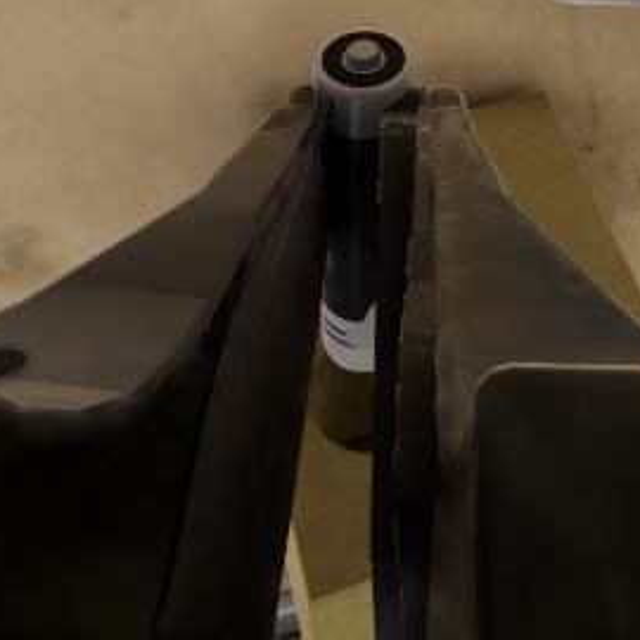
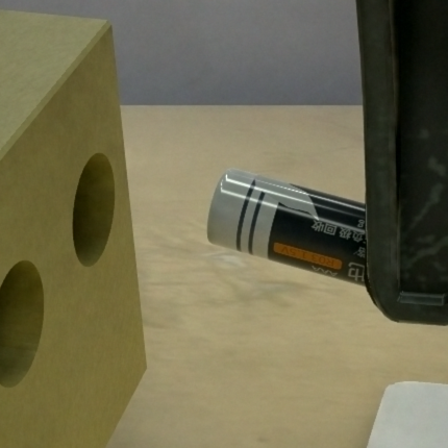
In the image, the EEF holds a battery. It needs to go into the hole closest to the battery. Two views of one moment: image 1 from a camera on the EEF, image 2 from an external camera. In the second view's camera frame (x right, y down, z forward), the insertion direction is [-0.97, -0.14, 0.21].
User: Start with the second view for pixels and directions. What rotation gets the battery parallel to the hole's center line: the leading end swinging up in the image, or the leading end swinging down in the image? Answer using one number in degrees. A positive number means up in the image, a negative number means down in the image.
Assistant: -8
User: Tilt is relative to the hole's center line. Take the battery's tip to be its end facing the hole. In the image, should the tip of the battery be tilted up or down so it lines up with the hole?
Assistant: down
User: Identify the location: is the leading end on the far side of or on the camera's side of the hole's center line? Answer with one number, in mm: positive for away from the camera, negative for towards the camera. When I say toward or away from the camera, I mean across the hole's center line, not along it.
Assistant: -0.8
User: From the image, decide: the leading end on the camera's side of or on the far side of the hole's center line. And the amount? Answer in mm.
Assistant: Camera's side, 0.8 mm
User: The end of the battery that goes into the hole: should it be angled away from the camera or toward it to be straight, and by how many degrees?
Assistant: Away from the camera, 2°
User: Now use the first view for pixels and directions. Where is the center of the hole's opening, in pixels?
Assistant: (369, 390)
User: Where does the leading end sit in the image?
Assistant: (365, 336)
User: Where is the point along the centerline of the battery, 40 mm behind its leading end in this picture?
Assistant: (363, 75)
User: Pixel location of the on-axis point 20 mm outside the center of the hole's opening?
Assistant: (366, 300)
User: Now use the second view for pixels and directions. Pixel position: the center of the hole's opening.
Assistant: (94, 210)
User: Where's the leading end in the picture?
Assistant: (217, 204)
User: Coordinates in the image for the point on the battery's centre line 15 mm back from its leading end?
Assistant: (326, 234)
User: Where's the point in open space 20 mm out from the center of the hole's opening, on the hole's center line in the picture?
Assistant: (236, 228)
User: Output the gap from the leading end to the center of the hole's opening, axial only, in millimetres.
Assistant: 17.4 mm
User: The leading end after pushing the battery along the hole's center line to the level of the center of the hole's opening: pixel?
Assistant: (94, 189)
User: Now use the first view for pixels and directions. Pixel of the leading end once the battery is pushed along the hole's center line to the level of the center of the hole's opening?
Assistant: (368, 412)
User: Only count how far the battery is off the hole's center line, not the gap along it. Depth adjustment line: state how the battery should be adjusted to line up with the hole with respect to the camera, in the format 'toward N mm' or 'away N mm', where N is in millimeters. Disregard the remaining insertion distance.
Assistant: away 2.9 mm
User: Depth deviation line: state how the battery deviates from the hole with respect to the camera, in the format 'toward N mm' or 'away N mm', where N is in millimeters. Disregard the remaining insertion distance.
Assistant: toward 2.9 mm
